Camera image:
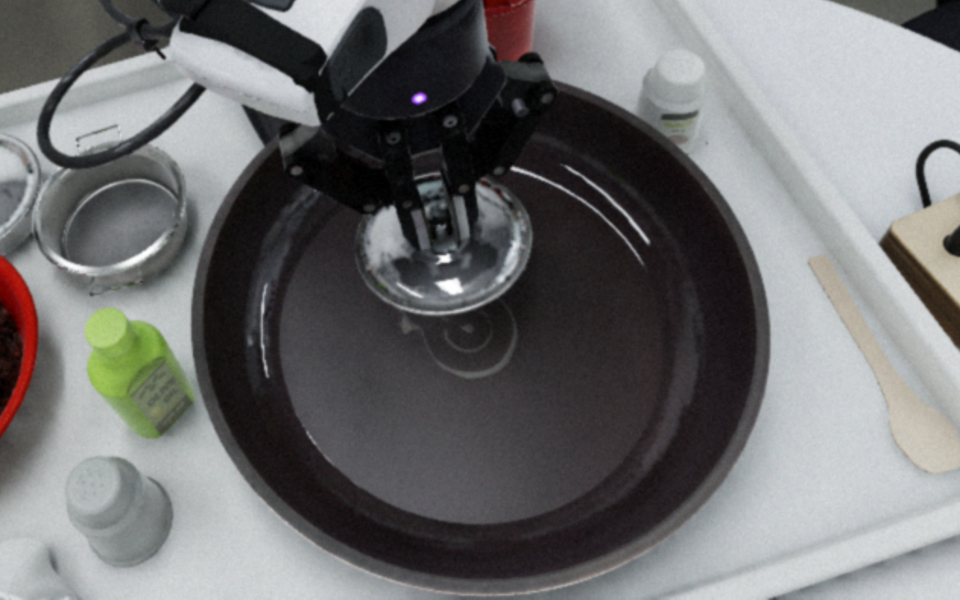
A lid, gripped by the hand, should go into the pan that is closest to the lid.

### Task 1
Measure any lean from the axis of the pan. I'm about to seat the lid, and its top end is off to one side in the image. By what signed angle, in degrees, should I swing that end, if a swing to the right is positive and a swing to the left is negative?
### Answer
7°
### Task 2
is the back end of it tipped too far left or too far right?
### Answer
left
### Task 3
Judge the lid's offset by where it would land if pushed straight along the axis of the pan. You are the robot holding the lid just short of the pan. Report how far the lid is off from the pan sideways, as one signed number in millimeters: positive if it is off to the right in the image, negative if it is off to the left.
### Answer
-12.6 mm
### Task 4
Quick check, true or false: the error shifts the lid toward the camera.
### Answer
False
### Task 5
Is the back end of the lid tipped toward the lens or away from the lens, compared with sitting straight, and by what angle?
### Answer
Away from the lens, 7°
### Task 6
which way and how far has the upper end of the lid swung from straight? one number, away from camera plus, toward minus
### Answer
+7°
